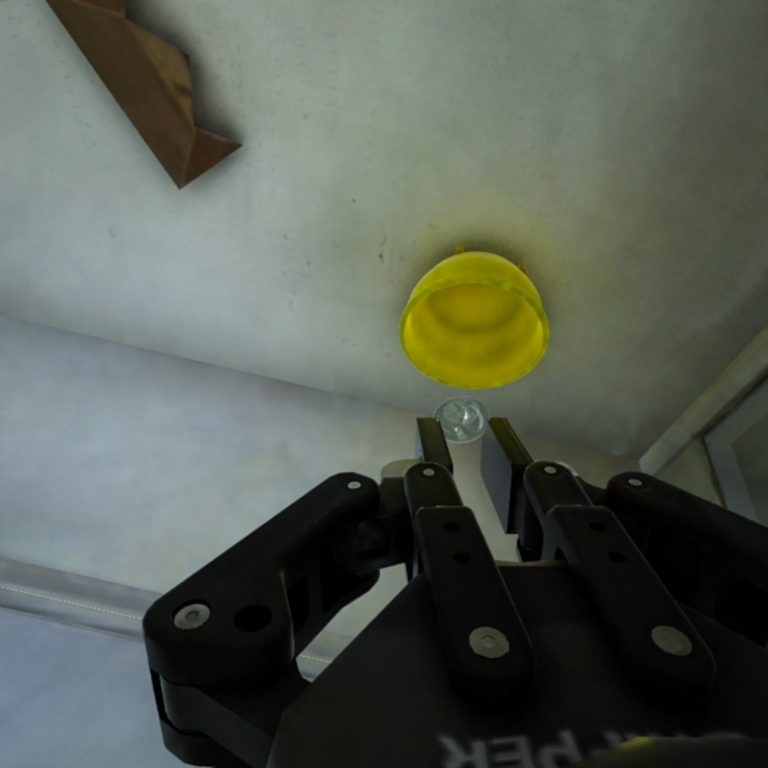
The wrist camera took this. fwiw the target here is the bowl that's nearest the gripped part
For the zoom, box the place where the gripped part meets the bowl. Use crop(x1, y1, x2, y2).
crop(310, 170, 590, 450)
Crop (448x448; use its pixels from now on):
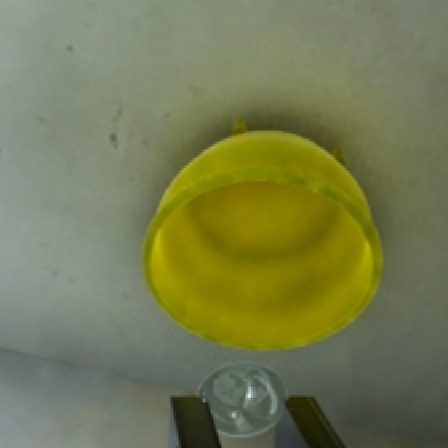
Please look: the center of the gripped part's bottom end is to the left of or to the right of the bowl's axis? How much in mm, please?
Left, 2 mm
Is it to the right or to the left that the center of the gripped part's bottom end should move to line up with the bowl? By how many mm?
Right, 2 mm
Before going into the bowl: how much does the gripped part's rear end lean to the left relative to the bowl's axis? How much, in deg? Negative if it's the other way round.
-10
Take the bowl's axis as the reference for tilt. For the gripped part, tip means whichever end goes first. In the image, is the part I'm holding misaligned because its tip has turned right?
No
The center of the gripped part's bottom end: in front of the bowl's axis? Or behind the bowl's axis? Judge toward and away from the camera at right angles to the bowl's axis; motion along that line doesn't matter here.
In front
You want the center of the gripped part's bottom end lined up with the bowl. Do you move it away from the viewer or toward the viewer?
Away
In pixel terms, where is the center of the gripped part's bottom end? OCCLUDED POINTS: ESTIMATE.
[240, 387]
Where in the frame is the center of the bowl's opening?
[258, 271]
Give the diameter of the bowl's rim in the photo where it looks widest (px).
221 px
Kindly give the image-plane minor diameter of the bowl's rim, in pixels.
164 px
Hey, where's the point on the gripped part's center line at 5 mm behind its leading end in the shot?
[243, 405]
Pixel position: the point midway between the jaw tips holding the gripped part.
[237, 439]
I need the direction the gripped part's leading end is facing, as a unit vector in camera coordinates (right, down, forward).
[-0.01, -0.71, 0.71]
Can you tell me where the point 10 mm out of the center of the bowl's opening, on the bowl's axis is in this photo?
[256, 299]
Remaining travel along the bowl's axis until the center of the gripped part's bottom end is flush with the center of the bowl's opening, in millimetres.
42 mm
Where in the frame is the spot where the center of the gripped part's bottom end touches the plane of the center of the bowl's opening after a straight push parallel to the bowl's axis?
[252, 254]
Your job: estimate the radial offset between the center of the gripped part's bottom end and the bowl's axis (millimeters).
6 mm
